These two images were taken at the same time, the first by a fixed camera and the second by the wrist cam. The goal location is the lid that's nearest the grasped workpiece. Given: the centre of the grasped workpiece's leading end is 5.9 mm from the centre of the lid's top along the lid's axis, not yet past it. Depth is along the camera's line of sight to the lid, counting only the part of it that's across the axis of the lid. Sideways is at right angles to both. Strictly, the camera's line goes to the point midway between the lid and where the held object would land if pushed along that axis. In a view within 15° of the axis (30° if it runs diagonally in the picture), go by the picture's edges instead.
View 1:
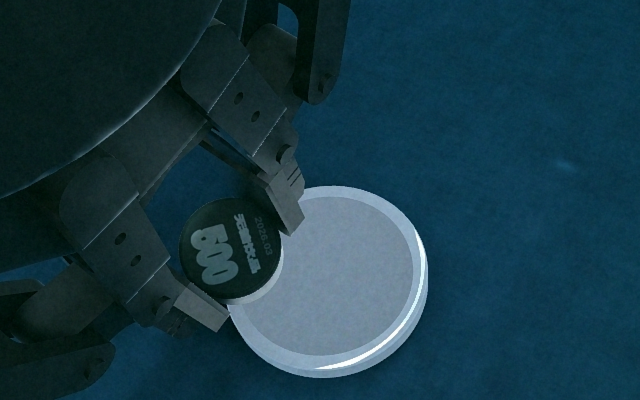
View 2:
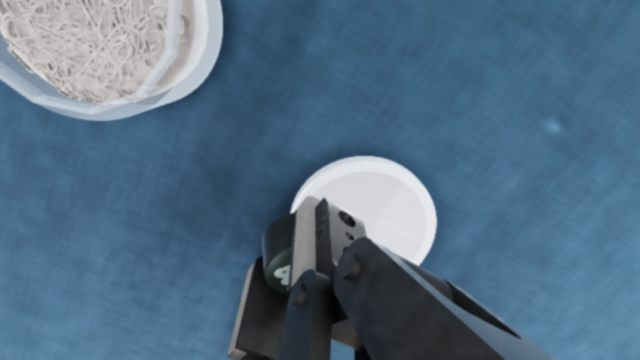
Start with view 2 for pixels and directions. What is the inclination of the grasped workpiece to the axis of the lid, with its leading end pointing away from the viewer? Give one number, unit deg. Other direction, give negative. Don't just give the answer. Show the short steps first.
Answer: Leading end at (299, 238)
10 mm back along its center line: (302, 259)
If it were straight, that would be at (298, 253)
The difference has a component of 7.4 px away from the viewer
At about 2.4 px/mm, that's 7.4 / 2.4 = 3.1 mm
Its tail end leans asin(3.1 / 10) = 18° that way, so its leading end points toward the viewer
Final answer: -18
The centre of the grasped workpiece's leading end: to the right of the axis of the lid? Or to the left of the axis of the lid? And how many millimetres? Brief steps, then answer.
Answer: Leading end at (299, 238), lid at (362, 231)
Gap along the axis ≈ 5.9 mm
Pushed straight on, it lands at (299, 230)
Its miss has a component of 62.5 px to the left
Scale that way ≈ 2.49 px/mm
Offset = 62.5 / 2.49 = 25.1 mm
Final answer: 25.1 mm left
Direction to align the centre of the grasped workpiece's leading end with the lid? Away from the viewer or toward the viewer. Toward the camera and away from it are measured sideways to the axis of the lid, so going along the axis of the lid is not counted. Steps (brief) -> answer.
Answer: View 2: leading end at (299, 238), lid at (362, 231)
View 1: leading end at (235, 256), lid at (324, 270)
Let g be the gap along the axis, d the offset away from view 2's camera, and s the offset to the right in view 2
s ≈ -25.1 mm
In view 2 it looks -4.2 mm out along the axis: 0.52 g + 0.84 d + 0.16 s = -4.2
In view 1 it looks 10.8 mm out along the axis: 0.47 g - 0.86 d - 0.19 s = 10.8
Solving: g = 5.8 mm, d = -3.8 mm
Final answer: Away
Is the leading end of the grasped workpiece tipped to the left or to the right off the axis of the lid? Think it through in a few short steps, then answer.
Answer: Leading end at (299, 238)
10 mm back along its center line: (302, 259)
If it were straight, that would be at (298, 253)
The difference has a component of 3.6 px to the right
At about 2.8 px/mm, that's 3.6 / 2.8 = 1.3 mm
Its tail end leans asin(1.3 / 10) = 7° that way, so its leading end points to the left
Final answer: Left
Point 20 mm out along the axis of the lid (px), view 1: (314, 236)
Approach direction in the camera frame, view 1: [0.13, 0.53, 0.83]
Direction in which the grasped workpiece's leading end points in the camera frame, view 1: [-0.01, 0.26, 0.97]
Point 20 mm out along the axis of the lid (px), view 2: (371, 261)
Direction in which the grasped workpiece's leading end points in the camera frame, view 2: [-0.19, -0.60, 0.78]
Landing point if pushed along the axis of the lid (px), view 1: (240, 266)
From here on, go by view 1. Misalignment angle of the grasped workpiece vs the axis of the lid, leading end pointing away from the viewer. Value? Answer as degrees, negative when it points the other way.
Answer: +20
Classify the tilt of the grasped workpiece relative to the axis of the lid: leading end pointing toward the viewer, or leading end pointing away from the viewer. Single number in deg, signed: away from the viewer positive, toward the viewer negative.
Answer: +20
